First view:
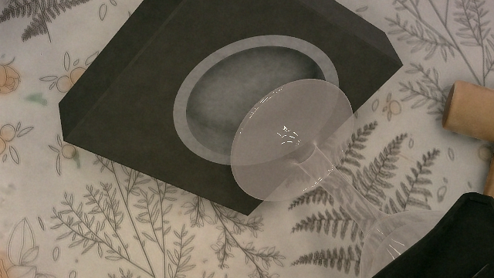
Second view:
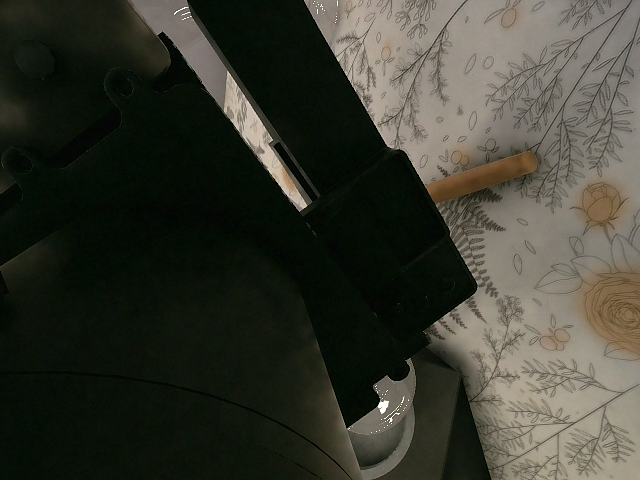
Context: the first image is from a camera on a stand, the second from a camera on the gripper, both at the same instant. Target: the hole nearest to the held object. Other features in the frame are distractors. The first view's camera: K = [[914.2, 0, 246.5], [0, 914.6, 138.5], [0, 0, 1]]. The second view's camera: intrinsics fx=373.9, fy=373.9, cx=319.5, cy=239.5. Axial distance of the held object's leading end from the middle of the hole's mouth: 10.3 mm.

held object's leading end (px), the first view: (292, 140)
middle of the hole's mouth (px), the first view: (257, 104)
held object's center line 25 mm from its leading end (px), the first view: (318, 167)
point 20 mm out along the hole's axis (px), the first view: (267, 132)
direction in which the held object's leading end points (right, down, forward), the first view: [-0.45, -0.49, 0.74]
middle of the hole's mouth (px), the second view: (355, 412)
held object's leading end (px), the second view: (367, 380)
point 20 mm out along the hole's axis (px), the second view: (351, 412)
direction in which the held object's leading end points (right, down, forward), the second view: [0.43, 0.53, 0.73]
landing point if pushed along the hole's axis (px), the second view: (368, 381)
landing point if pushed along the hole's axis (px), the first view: (286, 126)
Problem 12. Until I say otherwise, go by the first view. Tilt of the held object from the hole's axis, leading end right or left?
left
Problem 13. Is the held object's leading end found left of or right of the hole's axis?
right
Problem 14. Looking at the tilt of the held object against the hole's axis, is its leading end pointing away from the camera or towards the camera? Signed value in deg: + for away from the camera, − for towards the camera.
5
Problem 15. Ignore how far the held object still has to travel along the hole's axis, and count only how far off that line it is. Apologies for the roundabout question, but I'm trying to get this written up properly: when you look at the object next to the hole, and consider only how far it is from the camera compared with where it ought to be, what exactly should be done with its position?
Move it closer to the camera
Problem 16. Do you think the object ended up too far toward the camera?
No
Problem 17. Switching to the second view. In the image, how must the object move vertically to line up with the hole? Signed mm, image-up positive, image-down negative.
-20.2 mm
